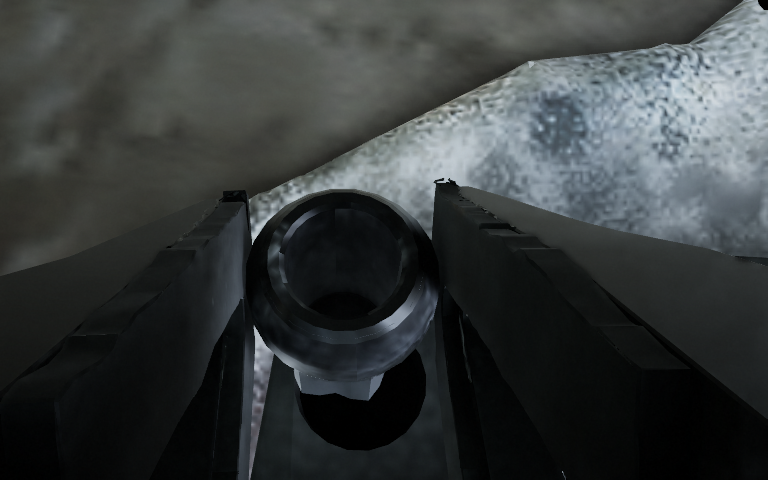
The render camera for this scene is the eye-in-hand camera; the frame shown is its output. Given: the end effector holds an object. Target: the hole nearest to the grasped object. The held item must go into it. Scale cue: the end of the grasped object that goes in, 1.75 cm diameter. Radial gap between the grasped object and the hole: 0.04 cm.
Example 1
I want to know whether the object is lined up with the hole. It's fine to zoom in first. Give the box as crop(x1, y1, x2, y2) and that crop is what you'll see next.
crop(220, 160, 540, 480)
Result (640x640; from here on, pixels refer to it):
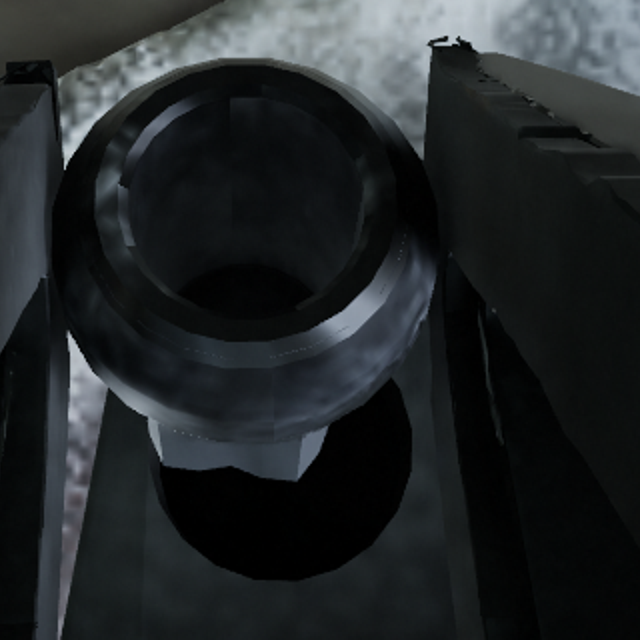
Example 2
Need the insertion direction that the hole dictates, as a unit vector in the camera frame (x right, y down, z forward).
[-0.04, 0.25, 0.97]
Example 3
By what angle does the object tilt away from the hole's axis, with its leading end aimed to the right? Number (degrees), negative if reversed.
0
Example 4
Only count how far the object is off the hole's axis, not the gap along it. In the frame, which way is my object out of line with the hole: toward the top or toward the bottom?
top
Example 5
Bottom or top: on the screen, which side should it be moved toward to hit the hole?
bottom
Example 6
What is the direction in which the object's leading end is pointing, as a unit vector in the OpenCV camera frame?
[-0.05, 0.42, 0.91]
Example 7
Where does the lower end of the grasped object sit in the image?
(244, 365)
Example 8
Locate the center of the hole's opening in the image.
(280, 445)
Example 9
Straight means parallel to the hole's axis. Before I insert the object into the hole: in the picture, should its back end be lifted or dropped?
Dropped
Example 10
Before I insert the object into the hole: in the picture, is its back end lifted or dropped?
Lifted
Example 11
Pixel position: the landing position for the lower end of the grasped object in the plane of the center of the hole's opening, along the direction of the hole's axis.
(245, 378)
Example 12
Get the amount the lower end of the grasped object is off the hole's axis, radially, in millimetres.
5.4 mm
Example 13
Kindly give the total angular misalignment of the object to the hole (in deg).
10°
